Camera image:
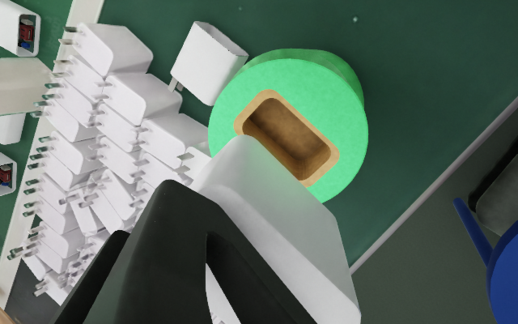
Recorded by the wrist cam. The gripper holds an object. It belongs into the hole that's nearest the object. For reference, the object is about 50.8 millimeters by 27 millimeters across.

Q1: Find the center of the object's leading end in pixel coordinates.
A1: (268, 202)
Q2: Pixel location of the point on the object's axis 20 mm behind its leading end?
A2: (264, 226)
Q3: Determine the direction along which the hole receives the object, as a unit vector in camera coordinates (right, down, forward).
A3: [0.08, -0.38, 0.92]
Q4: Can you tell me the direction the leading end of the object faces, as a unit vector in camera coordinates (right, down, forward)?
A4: [0.08, -0.28, 0.96]
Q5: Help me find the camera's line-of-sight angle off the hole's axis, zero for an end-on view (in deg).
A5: 20°
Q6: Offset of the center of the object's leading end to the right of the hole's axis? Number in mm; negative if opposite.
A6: -6.0
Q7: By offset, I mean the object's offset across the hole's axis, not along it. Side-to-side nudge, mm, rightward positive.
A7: 6.0 mm
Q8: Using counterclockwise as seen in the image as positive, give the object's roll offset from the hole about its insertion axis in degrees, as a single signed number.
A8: -2
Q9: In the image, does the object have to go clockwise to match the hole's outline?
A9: No.
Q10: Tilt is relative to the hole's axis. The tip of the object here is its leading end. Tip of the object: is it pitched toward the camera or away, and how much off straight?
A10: Away, 6°
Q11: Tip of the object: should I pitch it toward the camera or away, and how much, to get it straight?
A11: Toward, 6°
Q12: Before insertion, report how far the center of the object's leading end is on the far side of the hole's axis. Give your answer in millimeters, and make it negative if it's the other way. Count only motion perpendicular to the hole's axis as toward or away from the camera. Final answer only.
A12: -11.2
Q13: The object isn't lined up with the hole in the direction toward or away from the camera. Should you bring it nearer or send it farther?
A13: Farther
